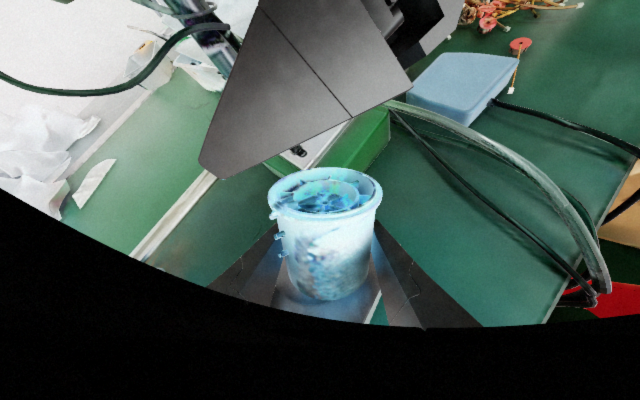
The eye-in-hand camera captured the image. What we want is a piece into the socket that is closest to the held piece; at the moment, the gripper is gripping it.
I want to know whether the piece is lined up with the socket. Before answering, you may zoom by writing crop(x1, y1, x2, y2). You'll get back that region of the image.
crop(200, 160, 430, 390)
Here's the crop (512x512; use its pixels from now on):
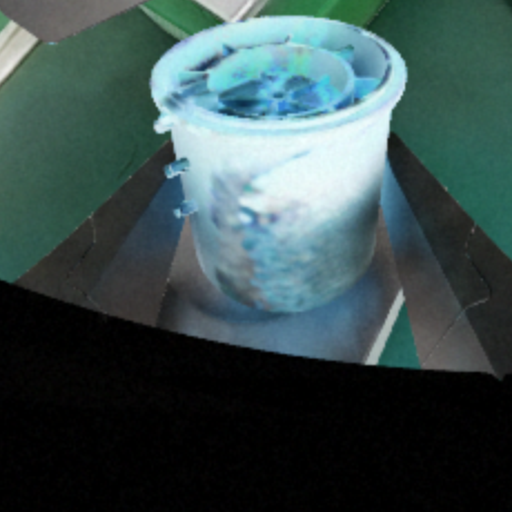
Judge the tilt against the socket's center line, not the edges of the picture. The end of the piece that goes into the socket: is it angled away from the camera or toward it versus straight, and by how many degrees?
Toward the camera, 11°
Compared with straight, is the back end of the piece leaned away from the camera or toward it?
Away from the camera
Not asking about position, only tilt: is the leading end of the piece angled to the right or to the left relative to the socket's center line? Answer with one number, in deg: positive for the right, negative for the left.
2
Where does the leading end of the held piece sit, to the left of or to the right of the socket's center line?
Right
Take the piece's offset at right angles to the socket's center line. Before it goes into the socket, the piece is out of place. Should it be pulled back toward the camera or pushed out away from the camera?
Pushed out
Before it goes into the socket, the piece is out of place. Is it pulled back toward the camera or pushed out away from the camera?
Pulled back
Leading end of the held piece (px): (284, 228)
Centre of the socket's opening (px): (250, 224)
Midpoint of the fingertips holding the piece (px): (289, 138)
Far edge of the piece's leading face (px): (279, 169)
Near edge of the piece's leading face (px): (290, 314)
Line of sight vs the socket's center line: 31°
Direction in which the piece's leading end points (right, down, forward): [0.05, 0.86, 0.52]
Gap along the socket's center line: 5 mm
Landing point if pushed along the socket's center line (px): (283, 238)
